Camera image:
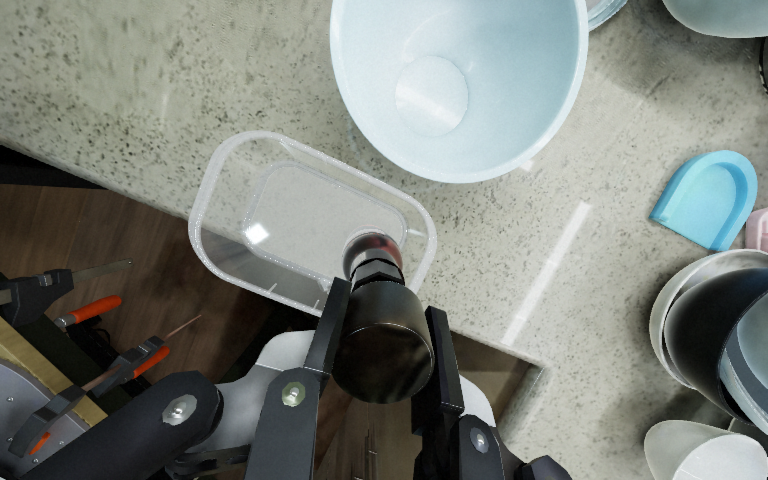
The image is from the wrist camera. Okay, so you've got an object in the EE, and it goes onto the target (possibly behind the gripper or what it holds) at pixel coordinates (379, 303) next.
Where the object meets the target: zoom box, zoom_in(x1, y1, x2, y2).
zoom_in(280, 240, 440, 400)
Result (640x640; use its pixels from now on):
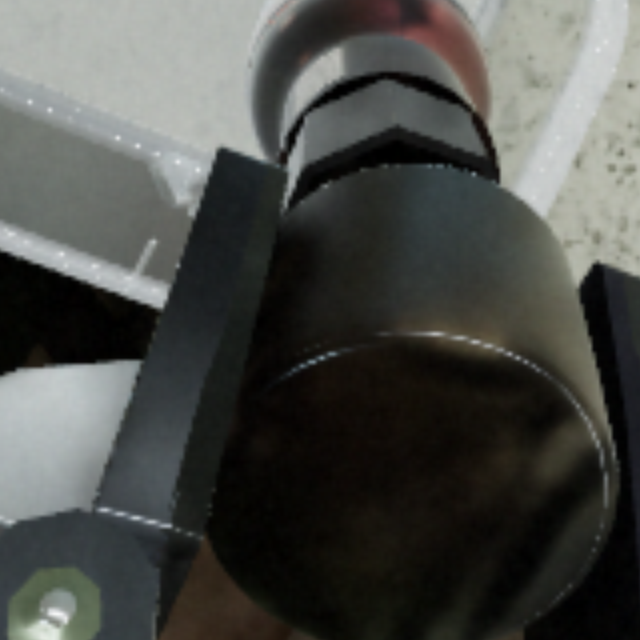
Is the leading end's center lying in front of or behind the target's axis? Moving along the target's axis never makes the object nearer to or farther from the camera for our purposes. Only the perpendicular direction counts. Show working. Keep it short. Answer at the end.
Leading end at [411, 307], target at [398, 252]
Gap along the axis ≈ 6.8 mm
Pushed straight on, it lands at [406, 278]
Its miss has a component of 26.8 px away from the viewer
Scale that way ≈ 8.51 px/mm
Offset = 26.8 / 8.51 = 3.1 mm
Answer: Behind
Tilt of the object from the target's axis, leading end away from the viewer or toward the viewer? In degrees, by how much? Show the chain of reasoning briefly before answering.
If it were straight, the object would be seen about 27° from end-on
It's seen about 37° from end-on
Its rear end leans 37 - 27 = 10° away from the viewer, so its leading end points toward the viewer
Answer: 10° toward
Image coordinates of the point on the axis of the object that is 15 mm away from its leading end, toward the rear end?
[410, 413]
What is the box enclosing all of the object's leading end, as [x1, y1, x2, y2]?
[248, 161, 574, 437]
